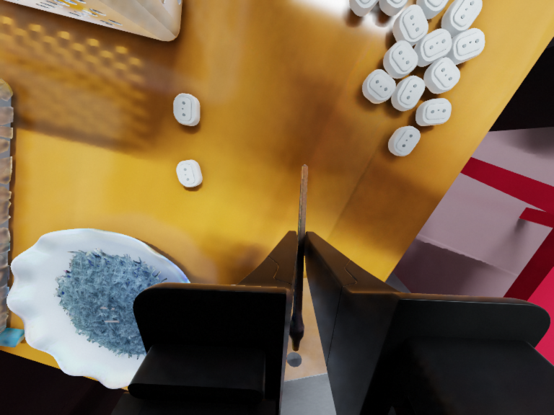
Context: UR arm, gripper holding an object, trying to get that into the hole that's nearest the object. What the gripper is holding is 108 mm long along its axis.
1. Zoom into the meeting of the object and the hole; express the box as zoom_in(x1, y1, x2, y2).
zoom_in(260, 310, 360, 410)
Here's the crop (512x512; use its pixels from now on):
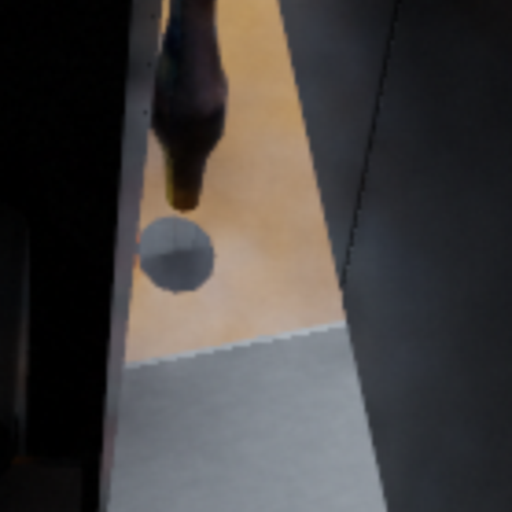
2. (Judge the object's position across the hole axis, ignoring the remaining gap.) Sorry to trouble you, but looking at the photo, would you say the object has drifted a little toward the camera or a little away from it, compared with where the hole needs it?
toward
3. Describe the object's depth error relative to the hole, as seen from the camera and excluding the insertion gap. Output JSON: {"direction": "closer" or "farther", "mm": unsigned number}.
{"direction": "closer", "mm": 2}
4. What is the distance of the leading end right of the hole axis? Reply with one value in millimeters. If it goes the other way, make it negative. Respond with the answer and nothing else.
0
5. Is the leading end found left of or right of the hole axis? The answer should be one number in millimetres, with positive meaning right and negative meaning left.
0
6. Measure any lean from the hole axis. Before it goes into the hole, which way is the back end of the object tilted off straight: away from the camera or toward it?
The back end is tilted 4.4° away from the camera.
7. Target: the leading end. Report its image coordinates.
(182, 197)
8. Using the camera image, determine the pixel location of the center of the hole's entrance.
(175, 253)
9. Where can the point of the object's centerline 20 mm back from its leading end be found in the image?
(190, 48)
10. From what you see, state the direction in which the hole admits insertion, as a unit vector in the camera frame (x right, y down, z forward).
[-0.03, 0.96, 0.28]
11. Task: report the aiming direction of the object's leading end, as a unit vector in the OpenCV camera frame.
[-0.03, 0.98, 0.20]
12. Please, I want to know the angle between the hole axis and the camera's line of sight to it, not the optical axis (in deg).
37.8°
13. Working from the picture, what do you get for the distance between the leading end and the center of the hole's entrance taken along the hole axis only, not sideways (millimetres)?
12 mm
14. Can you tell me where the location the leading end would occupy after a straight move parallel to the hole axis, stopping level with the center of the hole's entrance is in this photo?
(177, 271)
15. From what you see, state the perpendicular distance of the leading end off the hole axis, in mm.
2 mm
